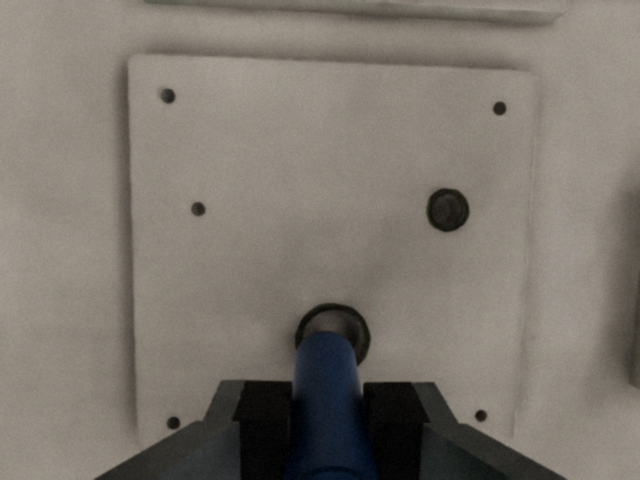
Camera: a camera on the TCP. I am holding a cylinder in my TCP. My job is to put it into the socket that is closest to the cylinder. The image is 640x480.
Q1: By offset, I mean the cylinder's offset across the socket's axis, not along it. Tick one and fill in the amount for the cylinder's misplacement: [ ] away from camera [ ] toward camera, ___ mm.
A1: Away from camera, 1.2 mm
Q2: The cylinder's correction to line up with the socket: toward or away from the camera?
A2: Toward
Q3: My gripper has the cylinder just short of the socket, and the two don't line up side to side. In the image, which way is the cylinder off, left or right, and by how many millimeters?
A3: Left, 3.4 mm
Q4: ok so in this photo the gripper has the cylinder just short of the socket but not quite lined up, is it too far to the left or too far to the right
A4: too far to the left
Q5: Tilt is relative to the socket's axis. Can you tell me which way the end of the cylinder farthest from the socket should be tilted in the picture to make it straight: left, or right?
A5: Right
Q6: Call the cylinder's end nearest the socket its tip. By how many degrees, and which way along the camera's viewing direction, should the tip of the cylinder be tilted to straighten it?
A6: 5.6° away from the camera
